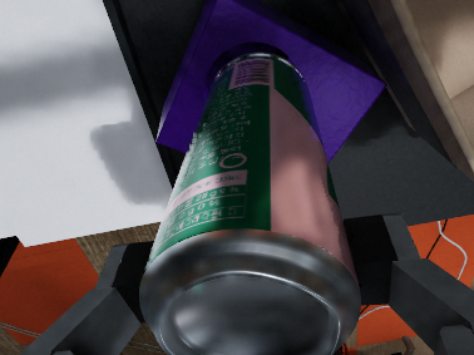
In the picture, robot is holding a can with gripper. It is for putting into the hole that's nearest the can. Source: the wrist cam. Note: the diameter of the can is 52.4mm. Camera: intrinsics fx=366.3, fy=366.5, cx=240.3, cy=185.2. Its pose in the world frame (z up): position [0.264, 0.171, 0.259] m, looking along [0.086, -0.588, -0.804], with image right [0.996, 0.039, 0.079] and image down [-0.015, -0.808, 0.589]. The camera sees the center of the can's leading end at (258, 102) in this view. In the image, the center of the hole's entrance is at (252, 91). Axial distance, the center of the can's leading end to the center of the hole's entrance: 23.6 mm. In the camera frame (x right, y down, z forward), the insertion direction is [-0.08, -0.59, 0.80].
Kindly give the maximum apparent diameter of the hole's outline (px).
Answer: 97 px

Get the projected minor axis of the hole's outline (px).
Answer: 91 px

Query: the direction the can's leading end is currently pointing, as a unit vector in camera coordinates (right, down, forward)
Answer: [0.06, -0.57, 0.82]

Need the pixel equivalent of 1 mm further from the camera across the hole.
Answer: 1.6

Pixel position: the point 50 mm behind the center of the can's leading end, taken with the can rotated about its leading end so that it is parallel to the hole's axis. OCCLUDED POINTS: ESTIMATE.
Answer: (273, 152)

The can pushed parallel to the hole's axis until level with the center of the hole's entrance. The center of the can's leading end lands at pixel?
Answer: (254, 85)

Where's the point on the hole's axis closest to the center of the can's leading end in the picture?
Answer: (256, 109)

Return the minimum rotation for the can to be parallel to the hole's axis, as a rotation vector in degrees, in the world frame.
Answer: [1, 8, 0]

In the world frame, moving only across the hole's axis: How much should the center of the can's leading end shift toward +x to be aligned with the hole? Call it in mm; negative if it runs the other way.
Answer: -0.9

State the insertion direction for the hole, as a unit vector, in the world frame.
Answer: [0.00, 0.00, -1.00]

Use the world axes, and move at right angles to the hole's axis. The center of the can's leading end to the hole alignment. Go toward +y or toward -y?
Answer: -y

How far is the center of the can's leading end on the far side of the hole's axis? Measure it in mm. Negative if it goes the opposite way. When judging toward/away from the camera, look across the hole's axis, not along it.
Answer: -3.2

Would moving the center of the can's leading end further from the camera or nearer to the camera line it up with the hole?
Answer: further

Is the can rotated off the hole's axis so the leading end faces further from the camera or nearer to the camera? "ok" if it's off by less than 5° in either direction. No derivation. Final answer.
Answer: ok

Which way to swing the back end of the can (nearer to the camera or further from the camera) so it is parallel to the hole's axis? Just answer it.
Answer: further

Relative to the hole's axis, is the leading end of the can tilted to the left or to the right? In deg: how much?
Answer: right, 7°

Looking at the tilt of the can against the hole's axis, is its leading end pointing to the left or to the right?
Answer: right
